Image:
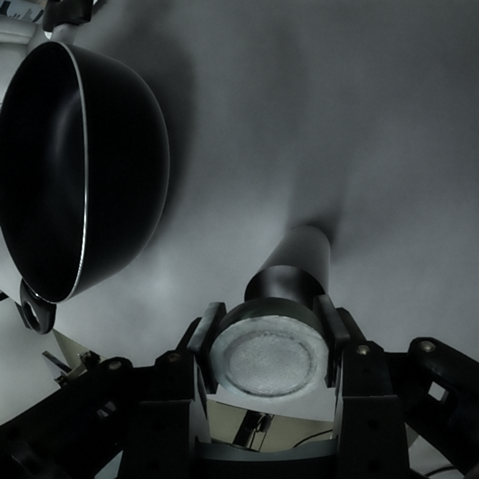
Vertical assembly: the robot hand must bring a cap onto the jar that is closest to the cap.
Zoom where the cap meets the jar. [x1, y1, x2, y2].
[180, 220, 350, 390]
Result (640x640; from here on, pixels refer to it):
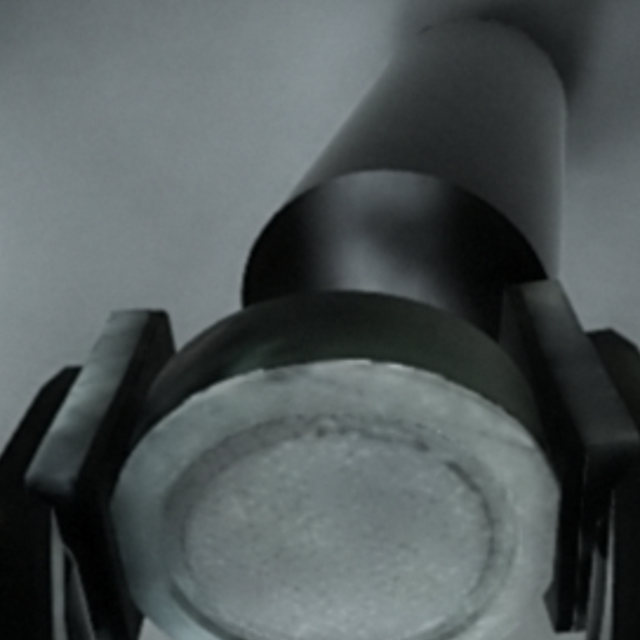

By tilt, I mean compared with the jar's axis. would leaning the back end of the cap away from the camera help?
yes

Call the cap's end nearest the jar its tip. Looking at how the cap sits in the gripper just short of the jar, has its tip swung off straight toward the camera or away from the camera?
Its tip has swung 5° away from the camera.

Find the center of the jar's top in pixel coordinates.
[393, 321]

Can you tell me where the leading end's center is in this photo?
[339, 468]

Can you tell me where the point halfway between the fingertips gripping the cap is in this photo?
[340, 363]

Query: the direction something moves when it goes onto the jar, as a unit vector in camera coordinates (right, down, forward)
[0.35, -0.26, 0.90]

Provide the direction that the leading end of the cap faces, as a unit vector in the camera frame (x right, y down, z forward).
[0.12, -0.25, 0.96]

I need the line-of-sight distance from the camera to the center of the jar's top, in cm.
11.7 cm

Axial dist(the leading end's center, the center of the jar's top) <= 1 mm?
no

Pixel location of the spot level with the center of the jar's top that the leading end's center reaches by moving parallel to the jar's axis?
[396, 325]
